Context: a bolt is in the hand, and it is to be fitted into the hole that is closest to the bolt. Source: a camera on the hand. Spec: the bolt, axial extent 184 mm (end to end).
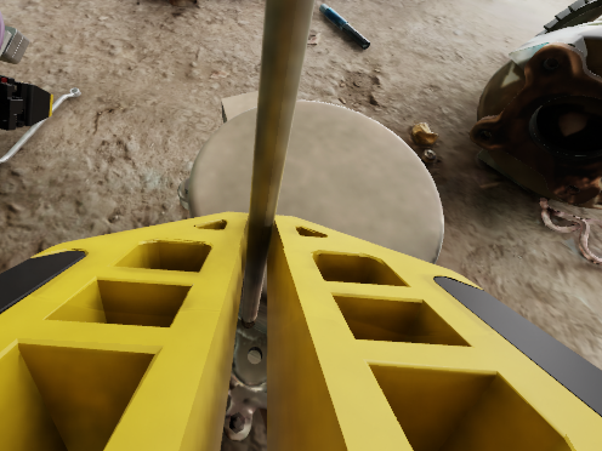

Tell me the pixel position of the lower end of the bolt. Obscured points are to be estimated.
(248, 321)
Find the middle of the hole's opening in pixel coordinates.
(254, 355)
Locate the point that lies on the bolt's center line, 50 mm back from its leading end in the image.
(257, 253)
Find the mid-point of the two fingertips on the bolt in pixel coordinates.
(258, 234)
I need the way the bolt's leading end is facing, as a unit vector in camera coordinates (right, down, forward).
[-0.09, 0.69, 0.72]
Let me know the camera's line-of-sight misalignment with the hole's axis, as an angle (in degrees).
7°
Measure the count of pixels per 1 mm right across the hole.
2.5
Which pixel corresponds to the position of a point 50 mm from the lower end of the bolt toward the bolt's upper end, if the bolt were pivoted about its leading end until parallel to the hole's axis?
(252, 274)
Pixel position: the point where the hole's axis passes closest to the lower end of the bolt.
(257, 347)
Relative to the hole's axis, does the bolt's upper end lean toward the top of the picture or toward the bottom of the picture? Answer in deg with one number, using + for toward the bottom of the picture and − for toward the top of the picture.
-6
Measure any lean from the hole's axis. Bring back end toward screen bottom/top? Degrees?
Toward screen bottom, 6°
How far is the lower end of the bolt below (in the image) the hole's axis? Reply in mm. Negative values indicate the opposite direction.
-8.0
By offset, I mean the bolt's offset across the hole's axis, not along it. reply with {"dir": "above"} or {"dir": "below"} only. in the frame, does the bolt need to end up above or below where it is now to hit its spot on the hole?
{"dir": "below"}
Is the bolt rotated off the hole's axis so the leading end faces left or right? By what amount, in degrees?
left, 1°
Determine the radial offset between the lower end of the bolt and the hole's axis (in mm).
8.7 mm
